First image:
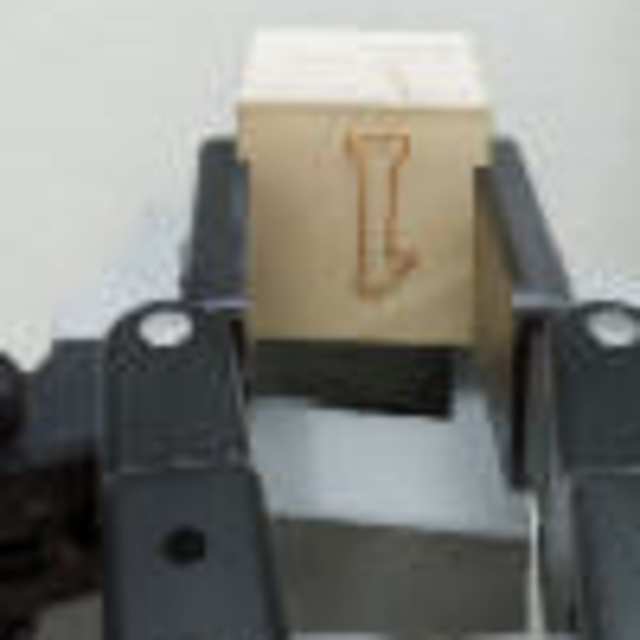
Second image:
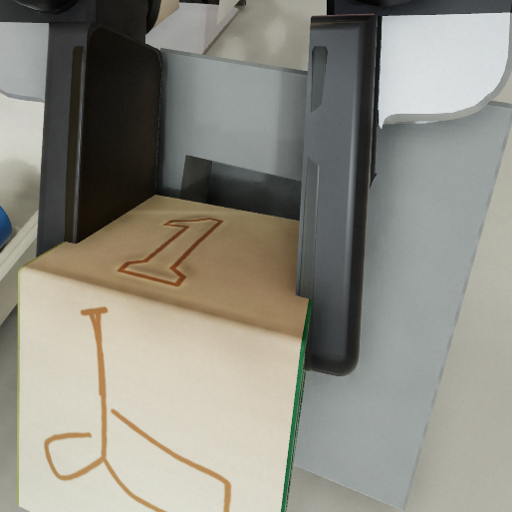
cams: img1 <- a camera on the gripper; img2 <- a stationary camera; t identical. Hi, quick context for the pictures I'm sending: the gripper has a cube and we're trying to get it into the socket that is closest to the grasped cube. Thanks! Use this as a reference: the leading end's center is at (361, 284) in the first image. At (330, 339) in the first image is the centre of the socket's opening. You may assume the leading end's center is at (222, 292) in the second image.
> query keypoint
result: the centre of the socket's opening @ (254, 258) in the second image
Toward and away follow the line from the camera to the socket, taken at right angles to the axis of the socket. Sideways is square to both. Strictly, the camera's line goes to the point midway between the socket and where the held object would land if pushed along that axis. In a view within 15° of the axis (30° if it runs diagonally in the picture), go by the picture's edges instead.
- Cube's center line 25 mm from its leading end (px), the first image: (361, 98)
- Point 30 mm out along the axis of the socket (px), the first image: (330, 114)
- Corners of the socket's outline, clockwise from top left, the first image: (232, 274), (453, 288), (452, 421), (187, 399)
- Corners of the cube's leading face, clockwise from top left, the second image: (146, 191), (324, 223), (302, 398), (137, 349)
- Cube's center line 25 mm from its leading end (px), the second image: (158, 403)
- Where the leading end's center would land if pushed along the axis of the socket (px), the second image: (230, 278)
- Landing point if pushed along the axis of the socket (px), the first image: (361, 322)
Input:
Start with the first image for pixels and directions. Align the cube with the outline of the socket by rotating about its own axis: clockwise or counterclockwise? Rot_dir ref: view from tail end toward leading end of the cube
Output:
Clockwise
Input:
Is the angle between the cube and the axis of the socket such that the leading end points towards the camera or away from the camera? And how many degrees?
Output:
Towards, 0.9 degrees
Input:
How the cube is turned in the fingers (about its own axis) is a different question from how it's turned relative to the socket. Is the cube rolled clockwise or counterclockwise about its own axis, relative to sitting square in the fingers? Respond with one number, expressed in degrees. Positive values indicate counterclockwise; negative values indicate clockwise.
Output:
-3.4
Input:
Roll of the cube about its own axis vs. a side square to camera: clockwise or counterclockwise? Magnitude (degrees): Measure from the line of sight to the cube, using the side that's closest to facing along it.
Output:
Counterclockwise, 0.2 degrees
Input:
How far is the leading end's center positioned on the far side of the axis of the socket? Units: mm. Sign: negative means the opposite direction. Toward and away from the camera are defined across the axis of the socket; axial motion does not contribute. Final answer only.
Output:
4.5
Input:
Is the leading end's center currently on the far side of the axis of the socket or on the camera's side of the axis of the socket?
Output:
Far side
